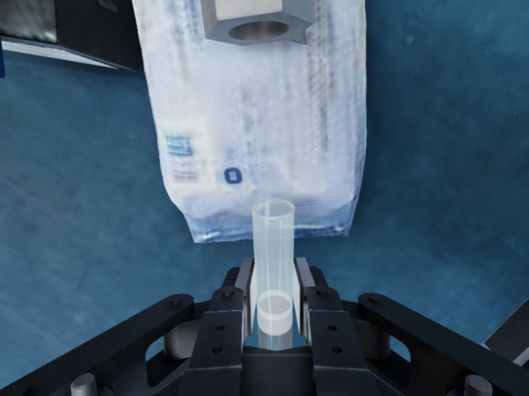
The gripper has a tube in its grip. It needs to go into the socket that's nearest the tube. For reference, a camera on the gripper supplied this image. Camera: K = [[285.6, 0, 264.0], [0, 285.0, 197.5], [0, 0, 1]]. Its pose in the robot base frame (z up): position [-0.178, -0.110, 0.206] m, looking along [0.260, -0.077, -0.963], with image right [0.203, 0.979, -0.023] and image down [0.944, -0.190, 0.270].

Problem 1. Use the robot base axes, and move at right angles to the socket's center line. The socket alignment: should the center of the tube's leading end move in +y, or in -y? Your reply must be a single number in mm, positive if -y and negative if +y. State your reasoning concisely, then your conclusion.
Move right ≈ 0.0 mm, along [0.12, 0.99, -0.02]
Move away from the camera ≈ -9.1 mm, along [0.00, -0.02, -1.00]
y: 0.0 × 0.99 + -9.1 × -0.02 = 0.2 mm
Answer: -0.2
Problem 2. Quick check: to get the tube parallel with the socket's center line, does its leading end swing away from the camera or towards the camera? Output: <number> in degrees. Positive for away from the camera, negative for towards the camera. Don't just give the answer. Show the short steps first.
If it were straight, the tube would be seen about 107° from end-on
It's seen about 115° from end-on
Its rear end leans 115 - 107 = 8° away from the camera, so its leading end points towards the camera
Answer: +8
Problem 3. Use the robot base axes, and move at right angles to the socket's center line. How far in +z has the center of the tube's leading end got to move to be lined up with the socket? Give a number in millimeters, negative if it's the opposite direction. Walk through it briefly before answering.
Move right ≈ 0.0 mm, along [0.12, 0.99, -0.02]
Move away from the camera ≈ -9.1 mm, along [0.00, -0.02, -1.00]
z: 0.0 × -0.02 + -9.1 × -1.0 = 9.1 mm
Answer: +9.1
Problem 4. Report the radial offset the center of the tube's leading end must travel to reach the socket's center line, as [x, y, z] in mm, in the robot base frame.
[0.0, 0.1, 9.1]
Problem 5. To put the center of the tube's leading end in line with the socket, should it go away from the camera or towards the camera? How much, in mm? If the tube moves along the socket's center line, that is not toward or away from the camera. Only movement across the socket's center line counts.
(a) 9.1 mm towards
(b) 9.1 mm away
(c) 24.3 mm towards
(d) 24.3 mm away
a
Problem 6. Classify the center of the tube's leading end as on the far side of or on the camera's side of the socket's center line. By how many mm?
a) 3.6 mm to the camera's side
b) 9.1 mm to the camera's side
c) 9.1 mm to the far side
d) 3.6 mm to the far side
c
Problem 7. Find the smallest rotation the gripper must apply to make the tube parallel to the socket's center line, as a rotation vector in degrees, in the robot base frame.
[-1, -8, 3]
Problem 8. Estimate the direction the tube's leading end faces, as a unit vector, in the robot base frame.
[-0.97, 0.18, 0.14]
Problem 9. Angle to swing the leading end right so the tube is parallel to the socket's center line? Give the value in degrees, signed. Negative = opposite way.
-3
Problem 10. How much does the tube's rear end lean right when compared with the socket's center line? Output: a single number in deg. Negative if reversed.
-3
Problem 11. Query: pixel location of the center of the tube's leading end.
(273, 206)
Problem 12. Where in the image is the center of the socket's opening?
(258, 31)
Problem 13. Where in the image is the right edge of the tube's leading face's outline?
(295, 206)
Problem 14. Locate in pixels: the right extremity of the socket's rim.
(289, 28)
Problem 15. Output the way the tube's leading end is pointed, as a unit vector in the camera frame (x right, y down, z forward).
[-0.03, -0.92, -0.40]
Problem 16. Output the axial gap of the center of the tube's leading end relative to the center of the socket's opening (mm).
71.5 mm
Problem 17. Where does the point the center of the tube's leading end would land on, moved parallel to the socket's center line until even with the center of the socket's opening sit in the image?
(259, 38)
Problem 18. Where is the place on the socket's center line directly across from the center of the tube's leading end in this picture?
(273, 213)
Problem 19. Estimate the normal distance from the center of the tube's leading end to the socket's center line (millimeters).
9.1 mm
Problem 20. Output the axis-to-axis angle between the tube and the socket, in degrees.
9 deg
